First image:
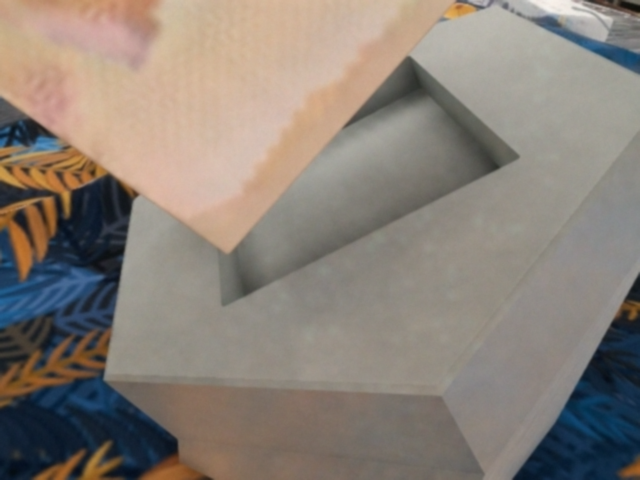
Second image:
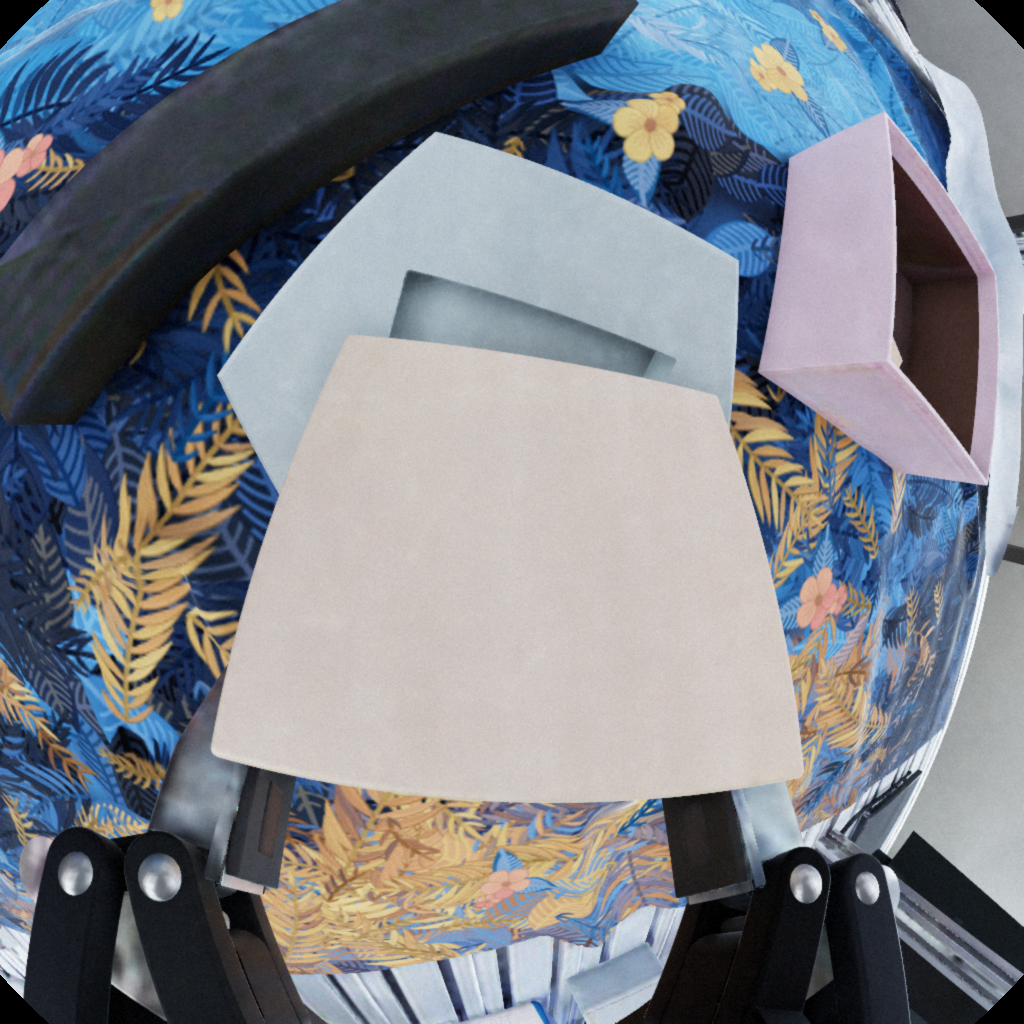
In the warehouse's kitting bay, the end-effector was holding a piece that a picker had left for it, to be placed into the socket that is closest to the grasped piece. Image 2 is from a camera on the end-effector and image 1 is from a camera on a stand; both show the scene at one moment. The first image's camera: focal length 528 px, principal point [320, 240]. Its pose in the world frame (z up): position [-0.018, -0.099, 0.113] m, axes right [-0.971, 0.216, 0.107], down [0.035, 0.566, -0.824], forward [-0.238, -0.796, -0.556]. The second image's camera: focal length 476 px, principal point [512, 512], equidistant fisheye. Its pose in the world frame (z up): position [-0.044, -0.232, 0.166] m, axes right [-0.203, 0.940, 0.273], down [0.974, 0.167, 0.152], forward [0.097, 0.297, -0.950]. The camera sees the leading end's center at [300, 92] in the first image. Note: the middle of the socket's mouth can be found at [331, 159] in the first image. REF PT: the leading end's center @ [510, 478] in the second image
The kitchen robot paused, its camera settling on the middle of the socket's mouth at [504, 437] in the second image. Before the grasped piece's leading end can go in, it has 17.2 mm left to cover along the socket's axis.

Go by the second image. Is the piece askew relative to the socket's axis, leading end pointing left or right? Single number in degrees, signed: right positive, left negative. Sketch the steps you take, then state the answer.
Leading end at [510, 478]
50 mm back along its center line: [497, 746]
If it were straight, that would be at [560, 718]
The difference has a component of 73.4 px left
At about 7.36 px/mm, that's 73.4 / 7.36 = 10.0 mm
Its tail end leans asin(10.0 / 50) = 12° that way, so its leading end points right
Answer: 12
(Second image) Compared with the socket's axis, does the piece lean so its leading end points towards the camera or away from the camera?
Towards
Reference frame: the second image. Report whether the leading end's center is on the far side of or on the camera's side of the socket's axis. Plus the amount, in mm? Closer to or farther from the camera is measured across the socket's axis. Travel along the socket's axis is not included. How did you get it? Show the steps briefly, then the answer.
The second image: leading end at [510, 478], socket at [504, 437]
The first image: leading end at [300, 92], socket at [331, 159]
Let g be the gap along the axis, d the offset away from the second image's camera, and s the offset to the right in the second image
s ≈ -0.6 mm
In the second image it looks 8.0 mm out along the axis: 0.53 g + 0.85 d = 8.0
In the first image it looks 15.5 mm out along the axis: 0.87 g - 0.24 d - 0.44 s = 15.5
Solving: g = 17.2 mm, d = -1.3 mm
Answer: Camera's side, 1.3 mm
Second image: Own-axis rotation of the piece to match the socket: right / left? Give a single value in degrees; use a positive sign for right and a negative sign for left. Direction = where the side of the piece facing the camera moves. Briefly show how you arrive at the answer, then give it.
Across its leading end, its midline runs from [360, 459] to [650, 498]
Matched to the socket, that would run from [360, 440] to [638, 512]
So it's rolled about 11° left
Answer: 11
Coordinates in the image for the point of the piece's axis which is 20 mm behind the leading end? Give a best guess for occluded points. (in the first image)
[228, 21]
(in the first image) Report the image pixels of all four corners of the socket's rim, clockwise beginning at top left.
[211, 161], [409, 55], [521, 157], [221, 308]
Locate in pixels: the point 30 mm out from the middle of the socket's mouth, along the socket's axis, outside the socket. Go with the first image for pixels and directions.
[269, 41]
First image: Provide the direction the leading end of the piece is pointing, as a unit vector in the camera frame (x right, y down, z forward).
[0.68, 0.55, 0.49]
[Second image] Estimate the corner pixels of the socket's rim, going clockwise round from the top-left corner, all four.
[406, 268], [677, 359], [569, 553], [350, 513]
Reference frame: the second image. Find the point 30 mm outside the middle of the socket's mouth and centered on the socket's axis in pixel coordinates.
[523, 525]
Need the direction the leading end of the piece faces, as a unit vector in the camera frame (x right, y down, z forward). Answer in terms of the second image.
[0.04, -0.82, 0.56]
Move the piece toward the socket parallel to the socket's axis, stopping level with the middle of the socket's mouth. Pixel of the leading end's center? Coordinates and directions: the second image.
[500, 433]
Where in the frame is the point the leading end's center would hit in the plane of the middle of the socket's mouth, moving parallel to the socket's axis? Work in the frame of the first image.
[333, 156]
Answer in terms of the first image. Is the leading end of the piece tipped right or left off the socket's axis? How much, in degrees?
Right, 18 degrees
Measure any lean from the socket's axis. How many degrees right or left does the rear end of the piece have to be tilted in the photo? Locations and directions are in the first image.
18° right.
